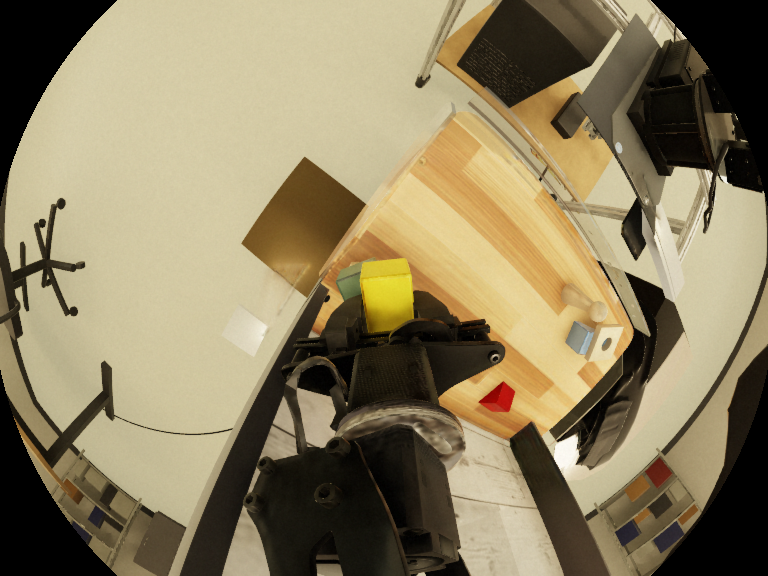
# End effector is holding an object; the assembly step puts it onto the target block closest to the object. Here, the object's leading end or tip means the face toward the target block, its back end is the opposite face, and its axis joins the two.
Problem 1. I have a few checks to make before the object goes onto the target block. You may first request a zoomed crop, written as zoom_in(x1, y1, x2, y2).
zoom_in(300, 240, 470, 410)
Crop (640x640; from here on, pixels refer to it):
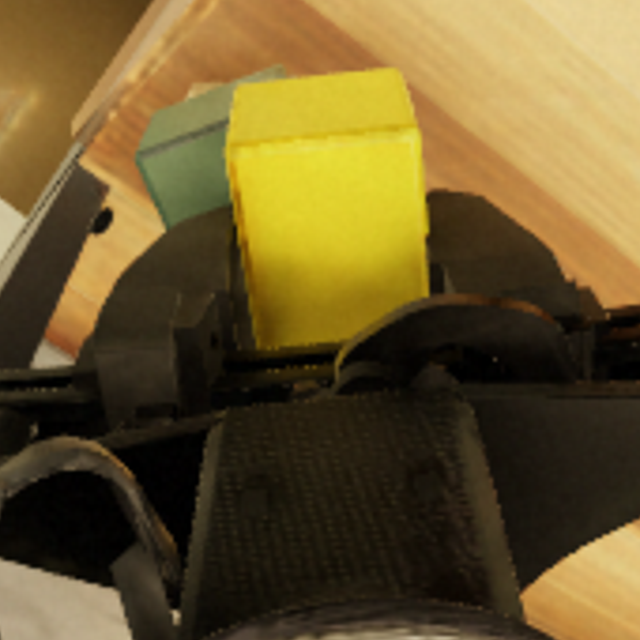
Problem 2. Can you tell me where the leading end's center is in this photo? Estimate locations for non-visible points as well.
(337, 235)
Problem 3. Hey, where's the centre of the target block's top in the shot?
(236, 202)
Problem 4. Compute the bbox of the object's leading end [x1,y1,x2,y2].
[233, 63, 426, 383]
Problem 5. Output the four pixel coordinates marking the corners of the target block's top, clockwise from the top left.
(129, 154), (284, 98), (341, 247), (192, 298)
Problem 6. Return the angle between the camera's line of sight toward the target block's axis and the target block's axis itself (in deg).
21
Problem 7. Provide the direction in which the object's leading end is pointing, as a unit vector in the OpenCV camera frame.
[-0.01, -0.40, 0.92]
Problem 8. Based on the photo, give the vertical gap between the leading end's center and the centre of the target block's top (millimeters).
3.0
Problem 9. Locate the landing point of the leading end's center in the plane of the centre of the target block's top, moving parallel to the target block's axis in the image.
(336, 229)
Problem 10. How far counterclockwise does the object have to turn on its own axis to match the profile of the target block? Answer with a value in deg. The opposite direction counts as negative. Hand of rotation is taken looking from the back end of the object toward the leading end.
13
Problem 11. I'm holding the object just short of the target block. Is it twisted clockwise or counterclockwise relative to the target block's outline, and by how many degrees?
Clockwise, 13 degrees.
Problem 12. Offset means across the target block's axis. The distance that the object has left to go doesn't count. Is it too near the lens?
No
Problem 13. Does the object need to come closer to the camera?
Yes.
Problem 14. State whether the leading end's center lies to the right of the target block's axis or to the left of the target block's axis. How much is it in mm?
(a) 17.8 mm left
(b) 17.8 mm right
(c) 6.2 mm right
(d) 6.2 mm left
b
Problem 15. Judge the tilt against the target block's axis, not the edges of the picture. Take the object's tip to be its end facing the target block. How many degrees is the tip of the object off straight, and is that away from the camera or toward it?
4°, toward the camera
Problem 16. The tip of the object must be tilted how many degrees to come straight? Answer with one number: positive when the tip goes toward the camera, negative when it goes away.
-4°
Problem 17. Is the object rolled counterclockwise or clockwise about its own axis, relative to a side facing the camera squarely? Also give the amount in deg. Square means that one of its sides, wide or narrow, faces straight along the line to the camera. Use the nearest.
3 deg counterclockwise
